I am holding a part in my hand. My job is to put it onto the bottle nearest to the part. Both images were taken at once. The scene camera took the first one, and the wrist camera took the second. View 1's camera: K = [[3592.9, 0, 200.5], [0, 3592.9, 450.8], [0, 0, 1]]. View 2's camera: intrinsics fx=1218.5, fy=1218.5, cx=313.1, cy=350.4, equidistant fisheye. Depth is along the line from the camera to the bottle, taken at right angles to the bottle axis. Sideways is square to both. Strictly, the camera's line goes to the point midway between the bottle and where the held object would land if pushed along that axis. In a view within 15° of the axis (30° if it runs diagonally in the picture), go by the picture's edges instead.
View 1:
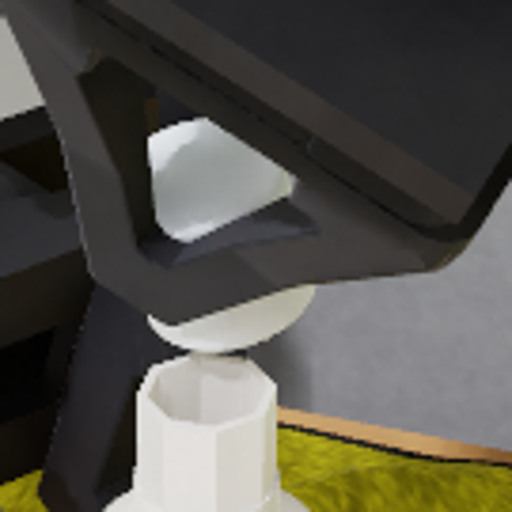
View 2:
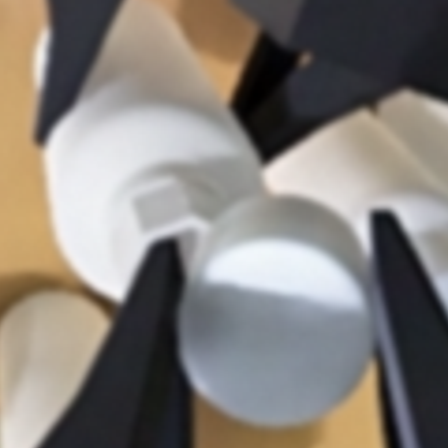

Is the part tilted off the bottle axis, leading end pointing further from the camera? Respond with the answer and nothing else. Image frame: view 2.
Yes
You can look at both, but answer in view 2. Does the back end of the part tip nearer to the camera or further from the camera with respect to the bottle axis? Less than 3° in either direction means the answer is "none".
Nearer
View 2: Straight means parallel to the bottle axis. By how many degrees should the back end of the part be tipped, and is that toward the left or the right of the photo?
11°, toward the right.
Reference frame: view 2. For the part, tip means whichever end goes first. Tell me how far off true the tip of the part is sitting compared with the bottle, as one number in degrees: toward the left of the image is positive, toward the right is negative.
-11°
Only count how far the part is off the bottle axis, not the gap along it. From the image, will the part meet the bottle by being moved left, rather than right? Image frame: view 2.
Yes
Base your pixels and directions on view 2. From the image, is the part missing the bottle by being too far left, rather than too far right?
No
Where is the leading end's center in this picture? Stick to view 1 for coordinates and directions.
(232, 292)
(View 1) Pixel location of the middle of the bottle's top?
(207, 390)
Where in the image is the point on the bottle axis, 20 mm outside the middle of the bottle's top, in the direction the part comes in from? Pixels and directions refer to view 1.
(206, 271)
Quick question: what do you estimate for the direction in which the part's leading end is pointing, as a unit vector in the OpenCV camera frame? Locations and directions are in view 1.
[0.23, 0.70, 0.68]
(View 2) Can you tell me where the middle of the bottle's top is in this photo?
(188, 280)
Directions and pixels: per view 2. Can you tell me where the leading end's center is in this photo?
(281, 279)
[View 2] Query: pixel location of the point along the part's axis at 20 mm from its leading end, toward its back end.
(277, 330)
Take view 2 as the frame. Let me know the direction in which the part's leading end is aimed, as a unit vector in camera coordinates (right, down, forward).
[0.00, -0.37, 0.93]
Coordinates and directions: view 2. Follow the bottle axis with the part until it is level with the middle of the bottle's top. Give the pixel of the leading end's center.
(267, 254)
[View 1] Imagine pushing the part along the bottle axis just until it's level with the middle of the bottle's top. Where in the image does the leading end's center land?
(231, 345)
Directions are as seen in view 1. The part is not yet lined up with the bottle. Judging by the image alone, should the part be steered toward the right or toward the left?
Toward the left
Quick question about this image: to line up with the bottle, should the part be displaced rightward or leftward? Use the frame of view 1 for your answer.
It should be displaced leftward.
